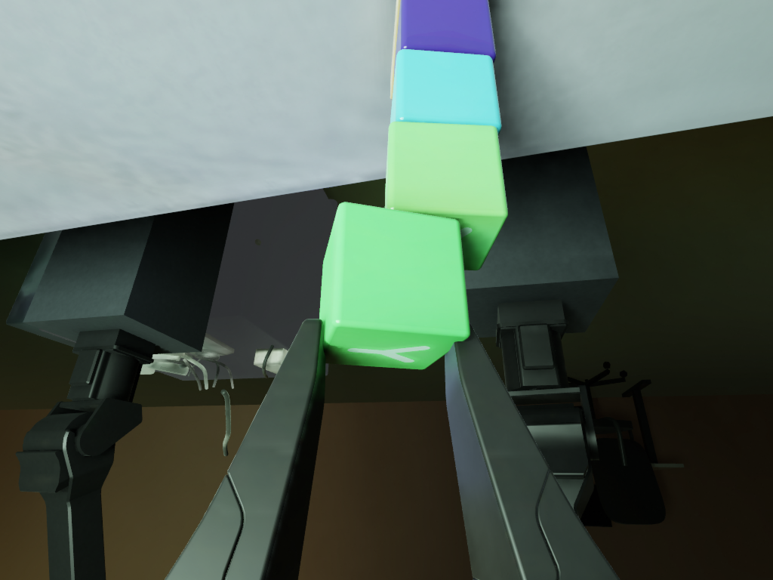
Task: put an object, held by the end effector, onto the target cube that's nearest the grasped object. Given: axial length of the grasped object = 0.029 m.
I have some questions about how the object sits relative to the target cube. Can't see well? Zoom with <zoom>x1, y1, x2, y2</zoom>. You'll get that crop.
<zoom>220, 70, 660, 510</zoom>
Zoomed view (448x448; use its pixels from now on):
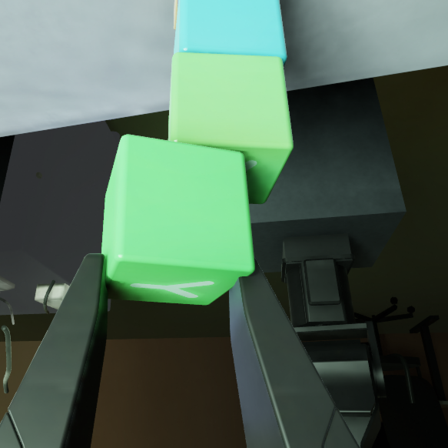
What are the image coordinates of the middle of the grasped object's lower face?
(169, 174)
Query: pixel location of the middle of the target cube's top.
(223, 178)
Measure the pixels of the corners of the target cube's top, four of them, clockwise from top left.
(169, 142), (296, 146), (265, 206), (166, 202)
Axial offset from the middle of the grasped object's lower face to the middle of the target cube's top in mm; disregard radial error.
1 mm
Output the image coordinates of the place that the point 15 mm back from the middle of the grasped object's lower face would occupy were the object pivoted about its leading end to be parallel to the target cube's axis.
(168, 228)
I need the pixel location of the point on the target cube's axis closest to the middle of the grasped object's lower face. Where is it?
(223, 182)
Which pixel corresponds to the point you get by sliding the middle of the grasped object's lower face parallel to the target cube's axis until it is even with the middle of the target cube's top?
(169, 170)
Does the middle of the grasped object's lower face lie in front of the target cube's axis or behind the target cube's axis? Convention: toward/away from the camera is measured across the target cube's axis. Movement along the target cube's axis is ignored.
In front
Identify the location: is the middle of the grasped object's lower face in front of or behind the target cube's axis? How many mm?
4 mm in front
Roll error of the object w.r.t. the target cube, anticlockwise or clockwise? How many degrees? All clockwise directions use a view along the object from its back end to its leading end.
13° clockwise
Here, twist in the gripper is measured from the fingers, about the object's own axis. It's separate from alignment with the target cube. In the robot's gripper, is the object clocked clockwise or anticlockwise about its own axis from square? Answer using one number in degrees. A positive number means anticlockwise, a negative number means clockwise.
-13
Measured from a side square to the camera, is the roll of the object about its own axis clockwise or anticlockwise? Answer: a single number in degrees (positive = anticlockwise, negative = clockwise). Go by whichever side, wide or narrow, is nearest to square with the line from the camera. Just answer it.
-15
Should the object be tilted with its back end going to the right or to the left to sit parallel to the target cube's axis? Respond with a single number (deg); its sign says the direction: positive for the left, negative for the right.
1
